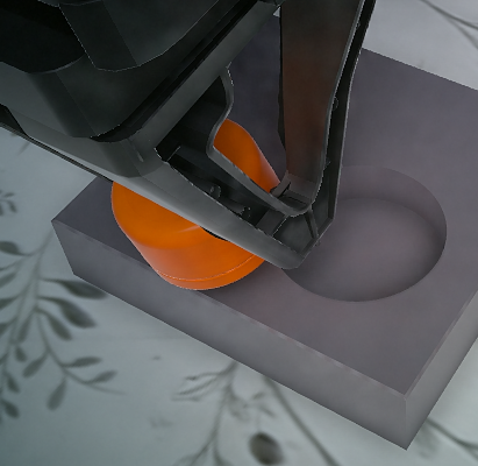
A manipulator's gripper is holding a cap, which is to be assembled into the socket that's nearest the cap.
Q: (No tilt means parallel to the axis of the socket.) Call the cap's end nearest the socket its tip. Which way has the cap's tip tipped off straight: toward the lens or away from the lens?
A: Away from the lens, by 5°.
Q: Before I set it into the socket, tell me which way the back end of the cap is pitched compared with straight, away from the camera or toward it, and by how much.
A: Toward the camera by 5°
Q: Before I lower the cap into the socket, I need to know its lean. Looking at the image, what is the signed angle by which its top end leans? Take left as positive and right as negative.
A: 14°
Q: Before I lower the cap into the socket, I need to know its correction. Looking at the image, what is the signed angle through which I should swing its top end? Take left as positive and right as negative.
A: -14°
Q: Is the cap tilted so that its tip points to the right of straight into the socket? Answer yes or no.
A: yes
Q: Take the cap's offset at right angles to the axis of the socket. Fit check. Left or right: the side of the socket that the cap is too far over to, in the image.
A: Left
